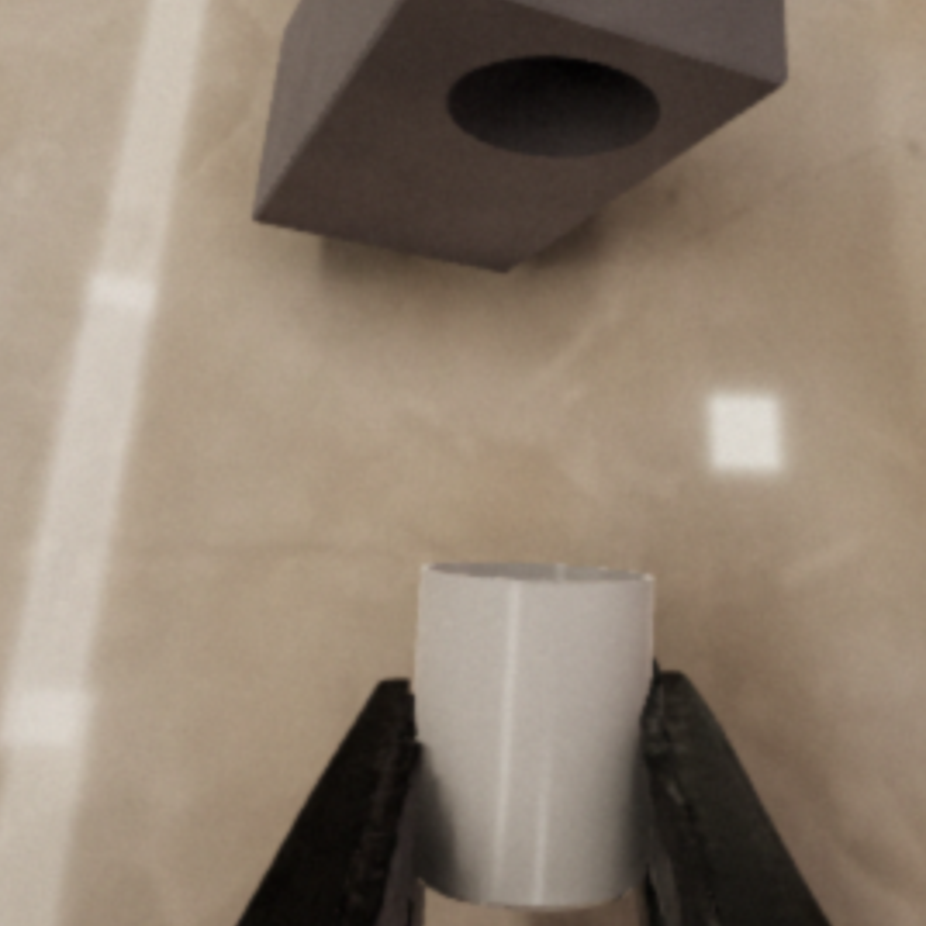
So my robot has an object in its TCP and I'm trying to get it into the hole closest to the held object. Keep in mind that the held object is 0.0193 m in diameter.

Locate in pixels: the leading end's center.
(537, 571)
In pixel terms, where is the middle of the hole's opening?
(553, 111)
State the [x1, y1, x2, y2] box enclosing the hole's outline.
[446, 56, 660, 157]
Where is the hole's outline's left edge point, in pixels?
(446, 106)
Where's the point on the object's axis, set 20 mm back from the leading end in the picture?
(526, 840)
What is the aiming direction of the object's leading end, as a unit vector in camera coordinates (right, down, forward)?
[0.04, -0.96, 0.26]
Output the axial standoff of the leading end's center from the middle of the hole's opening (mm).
42.5 mm
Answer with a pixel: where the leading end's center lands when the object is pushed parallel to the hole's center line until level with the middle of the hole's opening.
(560, 118)
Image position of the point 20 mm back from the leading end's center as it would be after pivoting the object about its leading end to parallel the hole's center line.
(523, 848)
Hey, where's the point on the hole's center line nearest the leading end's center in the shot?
(528, 569)
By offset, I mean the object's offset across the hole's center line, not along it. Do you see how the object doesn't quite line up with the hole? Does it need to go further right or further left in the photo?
It needs to go further left.
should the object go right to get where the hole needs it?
no
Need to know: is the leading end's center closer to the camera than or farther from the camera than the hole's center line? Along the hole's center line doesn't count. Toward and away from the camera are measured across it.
farther
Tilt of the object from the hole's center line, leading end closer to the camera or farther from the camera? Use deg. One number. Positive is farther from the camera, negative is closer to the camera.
-8
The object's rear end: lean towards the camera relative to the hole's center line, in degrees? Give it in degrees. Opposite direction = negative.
-8
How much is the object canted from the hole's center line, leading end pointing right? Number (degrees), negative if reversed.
-1
